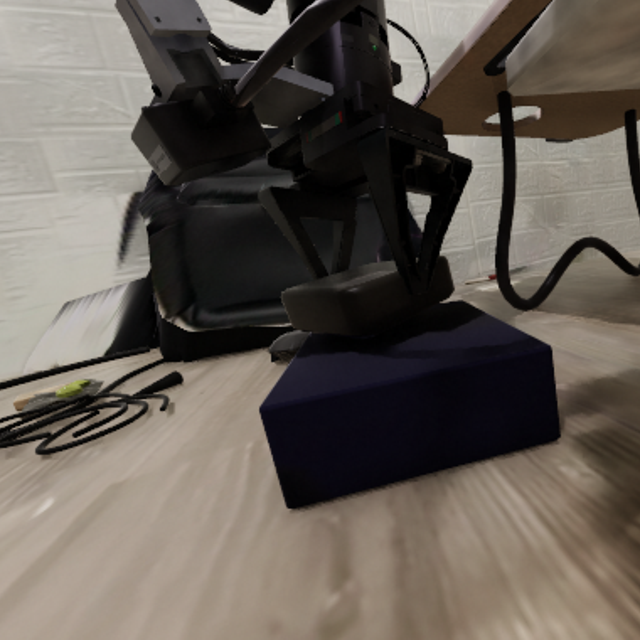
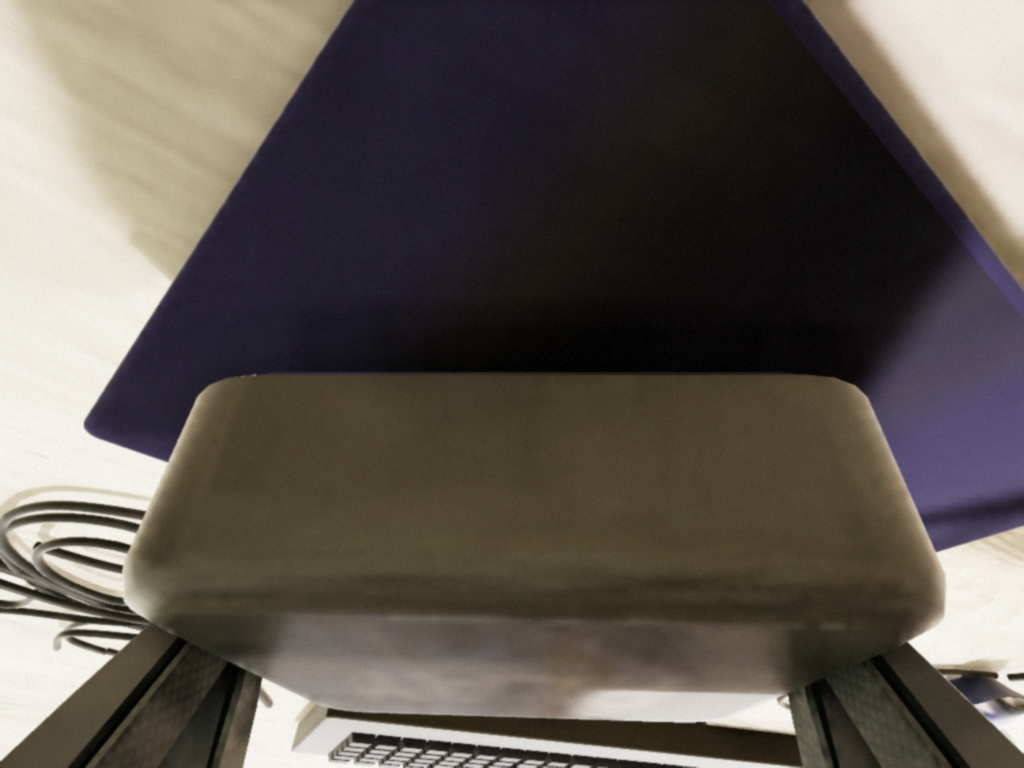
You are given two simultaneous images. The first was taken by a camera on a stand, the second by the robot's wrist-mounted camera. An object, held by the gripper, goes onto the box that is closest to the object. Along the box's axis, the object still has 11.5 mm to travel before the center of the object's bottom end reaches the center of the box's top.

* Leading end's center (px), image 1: (376, 313)
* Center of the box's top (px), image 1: (395, 331)
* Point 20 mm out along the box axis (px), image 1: (389, 301)
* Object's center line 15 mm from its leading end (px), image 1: (370, 291)
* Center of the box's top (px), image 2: (617, 458)
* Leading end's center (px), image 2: (525, 503)
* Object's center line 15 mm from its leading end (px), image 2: (524, 588)
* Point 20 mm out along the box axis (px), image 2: (628, 554)
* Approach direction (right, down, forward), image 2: [0.04, -0.72, 0.70]
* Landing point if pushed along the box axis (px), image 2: (527, 451)
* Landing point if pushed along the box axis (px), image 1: (379, 329)
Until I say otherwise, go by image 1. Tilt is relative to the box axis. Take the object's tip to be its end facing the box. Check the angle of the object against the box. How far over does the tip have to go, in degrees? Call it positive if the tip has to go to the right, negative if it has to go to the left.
-4.3°
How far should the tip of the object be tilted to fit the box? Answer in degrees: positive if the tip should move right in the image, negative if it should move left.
-4.3°
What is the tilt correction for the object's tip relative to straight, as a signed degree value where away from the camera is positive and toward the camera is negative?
-4.1°
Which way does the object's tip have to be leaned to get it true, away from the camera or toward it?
Toward
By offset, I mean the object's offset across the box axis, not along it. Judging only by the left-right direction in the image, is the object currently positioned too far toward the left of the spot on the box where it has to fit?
Yes
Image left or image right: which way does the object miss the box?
Image left
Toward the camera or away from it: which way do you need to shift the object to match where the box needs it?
Toward
